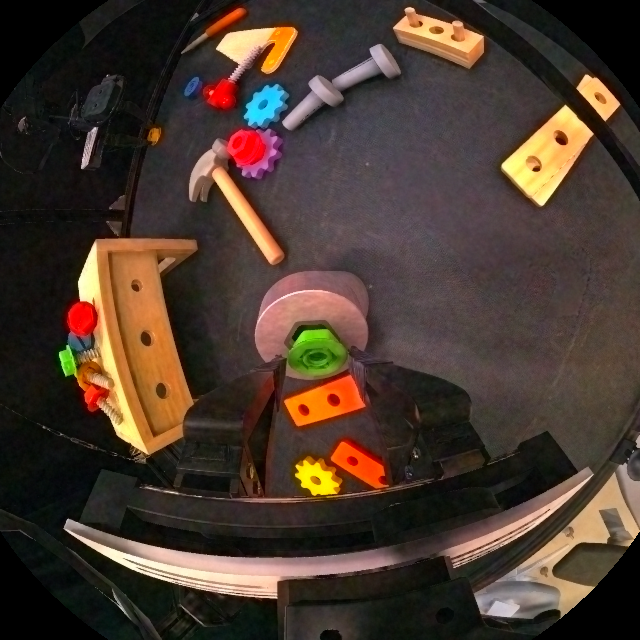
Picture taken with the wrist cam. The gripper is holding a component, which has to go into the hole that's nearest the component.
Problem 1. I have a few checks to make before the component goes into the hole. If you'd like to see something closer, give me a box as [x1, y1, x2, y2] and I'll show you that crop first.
[250, 280, 350, 380]
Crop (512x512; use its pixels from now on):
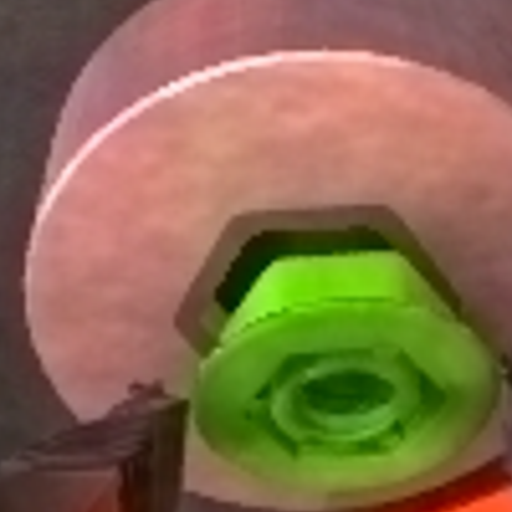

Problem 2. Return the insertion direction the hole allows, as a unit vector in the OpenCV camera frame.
[-0.06, -0.56, 0.82]

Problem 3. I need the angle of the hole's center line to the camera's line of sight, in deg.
39°

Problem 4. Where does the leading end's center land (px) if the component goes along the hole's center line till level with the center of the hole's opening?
(336, 299)

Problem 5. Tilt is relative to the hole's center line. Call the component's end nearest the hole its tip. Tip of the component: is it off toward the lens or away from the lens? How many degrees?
Toward the lens, 11°

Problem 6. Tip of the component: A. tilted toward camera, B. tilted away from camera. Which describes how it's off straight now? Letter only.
A

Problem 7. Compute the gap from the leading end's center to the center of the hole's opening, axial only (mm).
4.4 mm

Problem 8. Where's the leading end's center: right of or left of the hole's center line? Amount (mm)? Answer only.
Right, 2.4 mm

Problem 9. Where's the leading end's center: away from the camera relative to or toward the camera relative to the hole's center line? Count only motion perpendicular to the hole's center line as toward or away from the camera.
Toward

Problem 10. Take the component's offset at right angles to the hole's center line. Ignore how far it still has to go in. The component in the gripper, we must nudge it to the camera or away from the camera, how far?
Away from the camera, 2.0 mm.

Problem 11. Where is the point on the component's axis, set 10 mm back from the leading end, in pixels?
(344, 391)

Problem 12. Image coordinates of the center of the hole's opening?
(317, 314)

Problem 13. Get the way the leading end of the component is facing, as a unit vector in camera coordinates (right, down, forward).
[-0.08, -0.70, 0.70]
